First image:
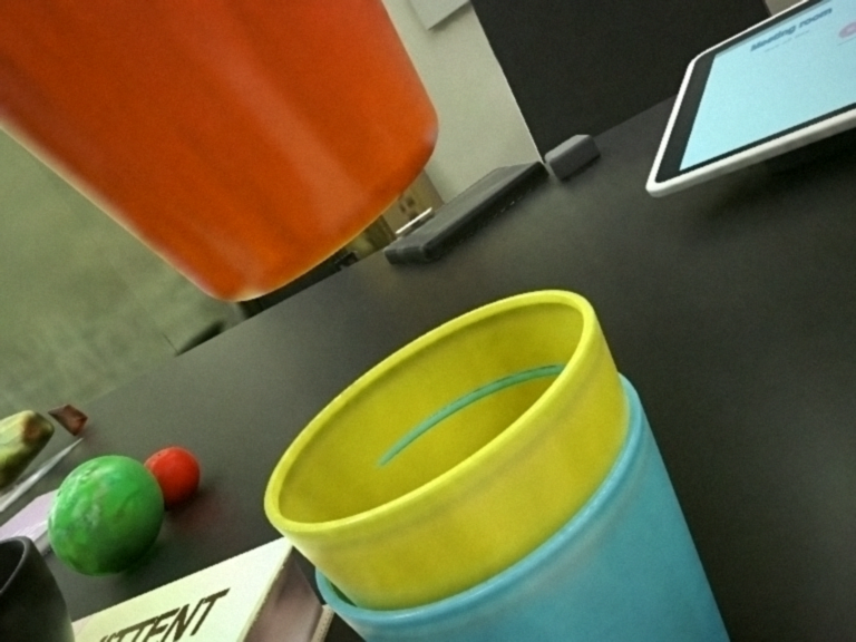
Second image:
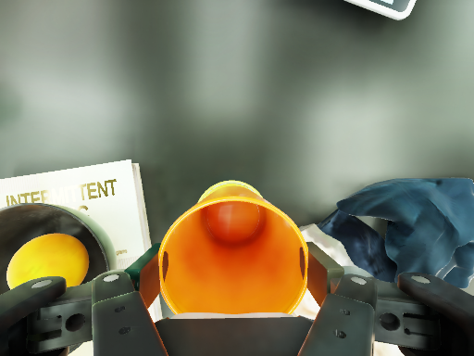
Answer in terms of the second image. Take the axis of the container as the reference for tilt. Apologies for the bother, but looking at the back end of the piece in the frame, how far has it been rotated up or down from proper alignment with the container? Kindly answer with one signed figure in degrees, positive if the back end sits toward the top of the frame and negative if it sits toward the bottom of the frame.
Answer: -10°
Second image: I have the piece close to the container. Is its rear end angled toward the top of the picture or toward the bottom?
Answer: Bottom
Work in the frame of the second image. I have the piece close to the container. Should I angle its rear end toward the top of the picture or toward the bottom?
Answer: Top
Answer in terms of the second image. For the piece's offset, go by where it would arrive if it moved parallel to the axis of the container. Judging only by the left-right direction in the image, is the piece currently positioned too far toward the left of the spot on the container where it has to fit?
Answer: No
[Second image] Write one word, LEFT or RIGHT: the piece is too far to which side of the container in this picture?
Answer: RIGHT
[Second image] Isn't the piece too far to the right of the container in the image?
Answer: Yes
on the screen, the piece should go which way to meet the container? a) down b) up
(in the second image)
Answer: a
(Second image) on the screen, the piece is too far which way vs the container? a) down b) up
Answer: b
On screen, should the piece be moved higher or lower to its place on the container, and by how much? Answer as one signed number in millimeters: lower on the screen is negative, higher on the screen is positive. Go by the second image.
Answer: -7 mm
